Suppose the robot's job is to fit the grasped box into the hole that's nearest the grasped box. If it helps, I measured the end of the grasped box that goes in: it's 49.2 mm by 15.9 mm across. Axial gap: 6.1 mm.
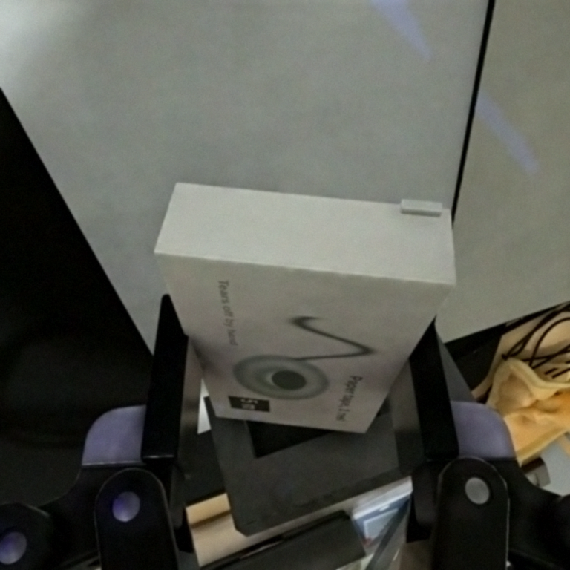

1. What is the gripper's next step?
Swing the grasped box's rear end 4° to the left, pivoting on its leading end. Turn it 24° anticlockwise, as seen from its rear end. Move the grasped box 8.7 mm to the right. Then guide it straight in.
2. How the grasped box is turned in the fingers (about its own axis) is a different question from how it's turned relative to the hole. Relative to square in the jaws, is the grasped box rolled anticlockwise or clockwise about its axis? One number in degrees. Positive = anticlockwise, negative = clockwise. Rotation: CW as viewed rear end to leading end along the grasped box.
-7
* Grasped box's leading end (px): (292, 401)
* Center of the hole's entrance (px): (318, 407)
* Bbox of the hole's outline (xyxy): [239, 361, 398, 459]
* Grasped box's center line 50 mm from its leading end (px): (299, 338)
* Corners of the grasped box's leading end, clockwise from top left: (224, 371), (366, 387), (365, 433), (216, 417)
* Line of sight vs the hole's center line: 17°
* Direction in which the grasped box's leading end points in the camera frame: [-0.02, 0.52, 0.85]
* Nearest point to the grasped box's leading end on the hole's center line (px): (318, 402)
